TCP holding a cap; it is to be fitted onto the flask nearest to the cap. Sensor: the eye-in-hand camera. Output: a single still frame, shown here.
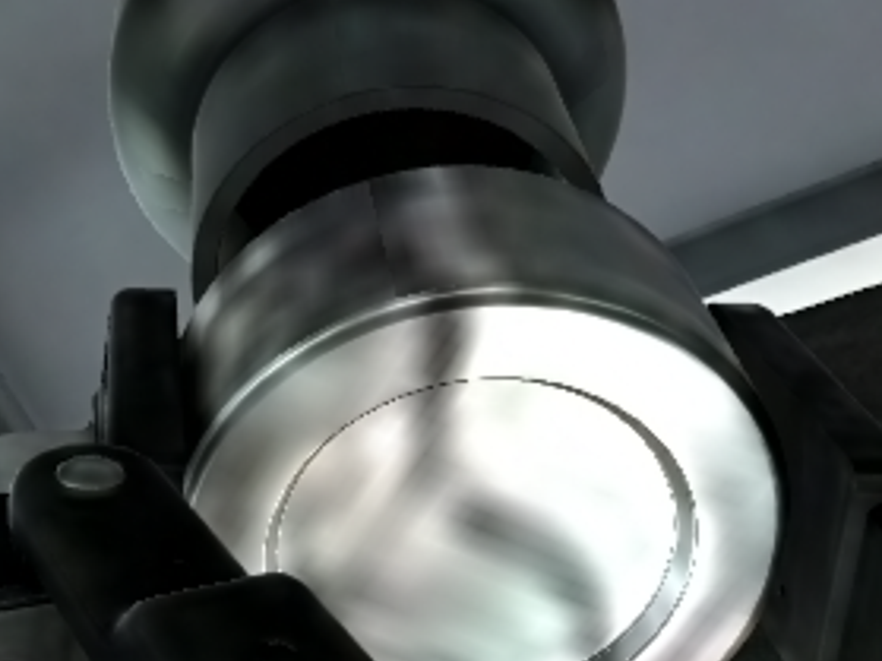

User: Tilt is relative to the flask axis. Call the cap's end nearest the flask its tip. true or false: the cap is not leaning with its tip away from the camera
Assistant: false
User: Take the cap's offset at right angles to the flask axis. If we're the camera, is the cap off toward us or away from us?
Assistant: away from us
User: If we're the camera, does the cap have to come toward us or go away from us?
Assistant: toward us
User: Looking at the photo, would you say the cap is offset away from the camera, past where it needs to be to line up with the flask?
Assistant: Yes
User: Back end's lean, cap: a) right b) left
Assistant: a
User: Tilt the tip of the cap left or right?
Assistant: Right
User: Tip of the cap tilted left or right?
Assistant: Left
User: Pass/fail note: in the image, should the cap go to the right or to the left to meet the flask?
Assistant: To the left
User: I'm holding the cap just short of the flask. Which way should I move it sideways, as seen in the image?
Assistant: Left.
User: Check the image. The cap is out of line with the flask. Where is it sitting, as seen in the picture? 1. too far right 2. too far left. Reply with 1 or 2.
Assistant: 1
